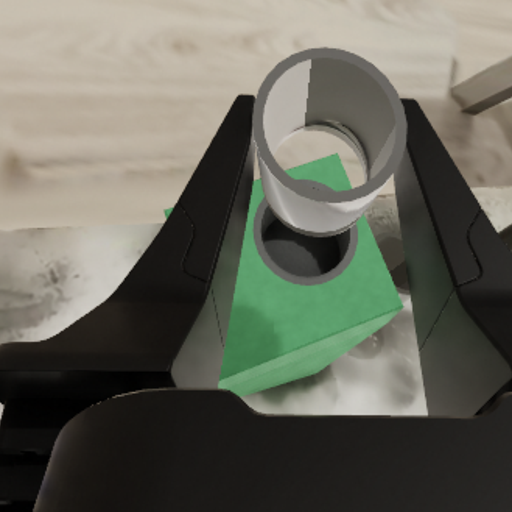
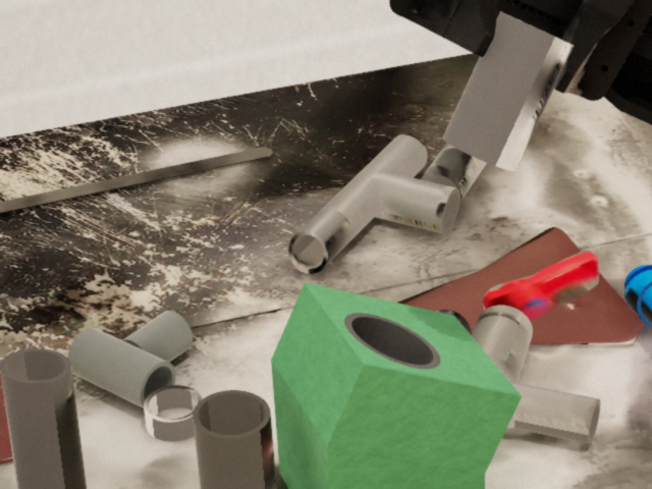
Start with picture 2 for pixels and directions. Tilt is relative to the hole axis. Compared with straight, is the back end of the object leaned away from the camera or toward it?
Away from the camera
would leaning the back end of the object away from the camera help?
no
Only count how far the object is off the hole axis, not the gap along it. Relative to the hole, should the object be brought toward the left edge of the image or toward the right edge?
It should be brought toward the left edge.
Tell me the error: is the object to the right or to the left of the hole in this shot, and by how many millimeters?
To the right, 1 millimeter
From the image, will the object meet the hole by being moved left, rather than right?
Yes
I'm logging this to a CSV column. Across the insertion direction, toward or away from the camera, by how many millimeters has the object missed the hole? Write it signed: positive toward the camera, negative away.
-11
